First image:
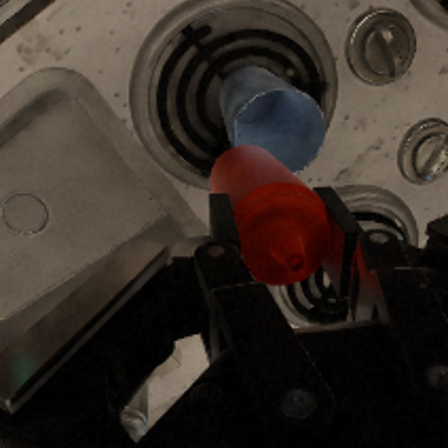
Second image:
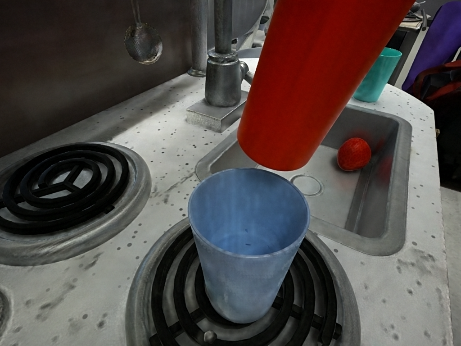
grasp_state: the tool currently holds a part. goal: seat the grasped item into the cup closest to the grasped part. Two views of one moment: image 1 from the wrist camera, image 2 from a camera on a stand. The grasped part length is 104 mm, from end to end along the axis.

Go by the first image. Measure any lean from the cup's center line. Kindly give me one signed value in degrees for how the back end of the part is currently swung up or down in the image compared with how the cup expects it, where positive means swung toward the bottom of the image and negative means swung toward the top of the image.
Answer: -13°

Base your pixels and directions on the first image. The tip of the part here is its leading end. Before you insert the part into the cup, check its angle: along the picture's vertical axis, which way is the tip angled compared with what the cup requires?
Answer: Down

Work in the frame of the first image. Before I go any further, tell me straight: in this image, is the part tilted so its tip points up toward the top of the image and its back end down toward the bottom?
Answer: No

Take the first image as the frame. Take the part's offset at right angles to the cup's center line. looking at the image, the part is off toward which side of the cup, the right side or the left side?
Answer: the left side

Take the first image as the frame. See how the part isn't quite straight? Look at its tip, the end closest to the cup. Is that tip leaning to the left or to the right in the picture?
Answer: Right

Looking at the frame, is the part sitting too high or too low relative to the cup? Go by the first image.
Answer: Too low

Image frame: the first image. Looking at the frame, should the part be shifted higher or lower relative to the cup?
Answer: Higher

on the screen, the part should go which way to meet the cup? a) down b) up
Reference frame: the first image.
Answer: b
